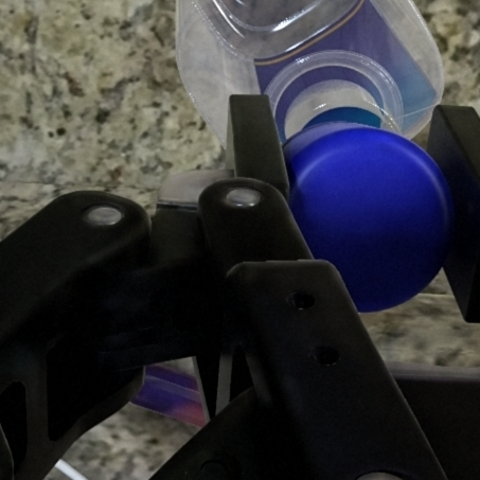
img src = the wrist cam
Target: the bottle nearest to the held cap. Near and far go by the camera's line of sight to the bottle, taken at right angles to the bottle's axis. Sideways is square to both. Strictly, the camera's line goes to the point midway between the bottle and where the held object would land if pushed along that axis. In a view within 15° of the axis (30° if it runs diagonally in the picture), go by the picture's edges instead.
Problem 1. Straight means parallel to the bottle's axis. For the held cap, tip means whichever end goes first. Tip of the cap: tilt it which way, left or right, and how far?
8° to the right
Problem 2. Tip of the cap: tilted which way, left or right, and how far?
8° to the left
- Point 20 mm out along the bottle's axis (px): (361,197)
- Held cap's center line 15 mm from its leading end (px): (354,216)
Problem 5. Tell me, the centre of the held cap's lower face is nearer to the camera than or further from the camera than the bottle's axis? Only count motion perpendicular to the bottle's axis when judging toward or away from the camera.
Nearer
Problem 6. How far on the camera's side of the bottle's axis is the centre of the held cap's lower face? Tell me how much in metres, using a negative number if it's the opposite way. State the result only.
0.0044
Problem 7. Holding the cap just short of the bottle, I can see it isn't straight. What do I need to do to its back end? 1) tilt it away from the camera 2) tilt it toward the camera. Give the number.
1
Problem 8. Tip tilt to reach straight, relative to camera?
19° toward the camera.
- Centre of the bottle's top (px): (344,154)
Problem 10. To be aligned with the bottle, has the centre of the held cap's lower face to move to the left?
No
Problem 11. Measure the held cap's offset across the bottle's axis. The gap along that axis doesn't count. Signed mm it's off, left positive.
4.4 mm
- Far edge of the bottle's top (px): (362,204)
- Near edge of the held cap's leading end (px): (306,127)
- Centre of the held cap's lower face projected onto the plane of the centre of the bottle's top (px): (317,143)
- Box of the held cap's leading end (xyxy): [254, 121, 422, 288]
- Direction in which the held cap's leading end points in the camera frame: [-0.01, -0.03, 1.00]
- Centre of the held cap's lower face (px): (338,205)
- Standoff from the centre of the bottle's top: 0.0278 m
